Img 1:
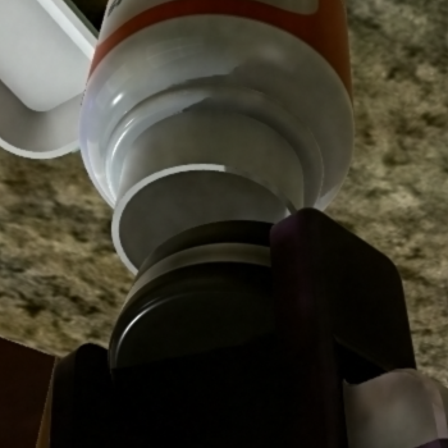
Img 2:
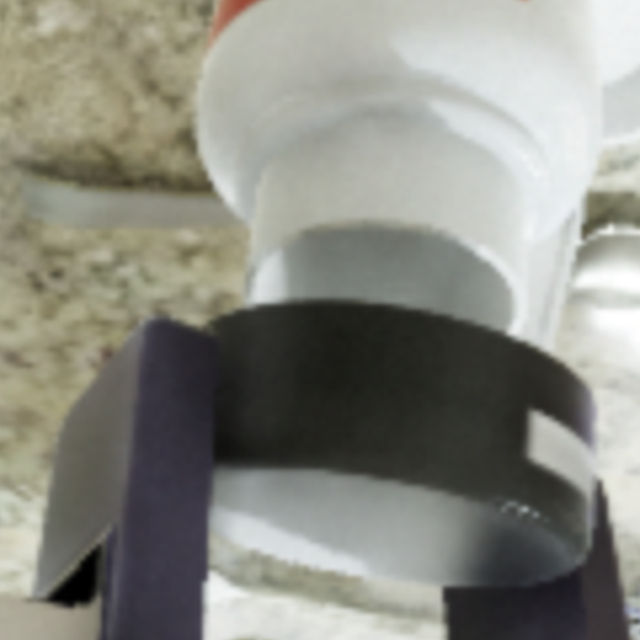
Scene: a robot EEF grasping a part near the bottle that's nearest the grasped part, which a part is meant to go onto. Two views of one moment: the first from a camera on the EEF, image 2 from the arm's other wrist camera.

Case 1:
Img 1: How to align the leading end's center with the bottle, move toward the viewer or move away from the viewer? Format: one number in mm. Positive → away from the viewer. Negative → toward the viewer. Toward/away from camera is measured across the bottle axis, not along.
-2.8
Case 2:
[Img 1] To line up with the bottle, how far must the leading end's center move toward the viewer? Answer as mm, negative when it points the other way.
2.8
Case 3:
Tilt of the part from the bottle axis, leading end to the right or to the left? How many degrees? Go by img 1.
Right, 8 degrees
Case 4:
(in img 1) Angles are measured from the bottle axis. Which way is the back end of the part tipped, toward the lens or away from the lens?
Toward the lens
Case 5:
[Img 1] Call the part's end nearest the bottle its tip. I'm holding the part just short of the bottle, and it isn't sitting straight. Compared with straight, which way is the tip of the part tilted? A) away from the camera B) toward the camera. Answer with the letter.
A
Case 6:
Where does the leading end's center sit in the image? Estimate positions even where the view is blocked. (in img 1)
(256, 321)
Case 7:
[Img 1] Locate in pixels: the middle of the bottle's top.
(208, 237)
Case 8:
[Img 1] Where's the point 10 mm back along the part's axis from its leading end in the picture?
(245, 368)
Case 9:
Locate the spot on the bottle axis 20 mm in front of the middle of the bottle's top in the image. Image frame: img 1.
(199, 332)
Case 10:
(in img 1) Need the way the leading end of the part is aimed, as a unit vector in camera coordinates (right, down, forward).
[0.17, -0.53, 0.83]
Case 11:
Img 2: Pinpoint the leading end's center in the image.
(388, 384)
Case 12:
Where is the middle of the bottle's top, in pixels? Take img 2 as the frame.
(384, 304)
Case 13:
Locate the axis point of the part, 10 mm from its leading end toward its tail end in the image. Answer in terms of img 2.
(373, 486)
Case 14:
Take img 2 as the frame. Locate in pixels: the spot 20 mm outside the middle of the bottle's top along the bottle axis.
(372, 473)
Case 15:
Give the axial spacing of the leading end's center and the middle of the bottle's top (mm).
14.9 mm
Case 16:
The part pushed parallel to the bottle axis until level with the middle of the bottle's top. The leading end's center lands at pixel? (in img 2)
(396, 258)
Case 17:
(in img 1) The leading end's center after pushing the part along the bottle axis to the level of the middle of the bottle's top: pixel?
(259, 252)
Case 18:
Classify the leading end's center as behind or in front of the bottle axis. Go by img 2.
In front
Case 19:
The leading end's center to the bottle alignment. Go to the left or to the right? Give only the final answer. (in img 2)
Left
